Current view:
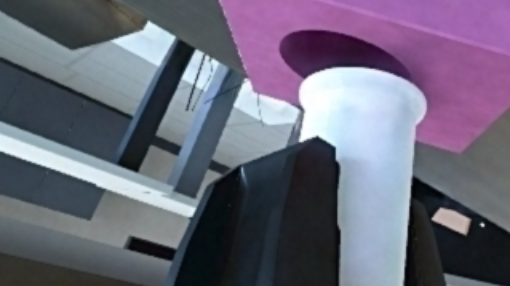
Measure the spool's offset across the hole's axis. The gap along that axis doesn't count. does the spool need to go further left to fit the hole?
yes

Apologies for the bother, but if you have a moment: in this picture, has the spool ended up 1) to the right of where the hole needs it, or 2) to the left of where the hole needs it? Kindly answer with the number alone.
1

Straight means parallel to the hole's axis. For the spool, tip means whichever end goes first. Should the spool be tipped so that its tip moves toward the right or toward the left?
Its tip should move toward the right.

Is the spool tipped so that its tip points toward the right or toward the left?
Its tip points toward the left.

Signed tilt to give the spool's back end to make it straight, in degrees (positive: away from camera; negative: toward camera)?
+5°
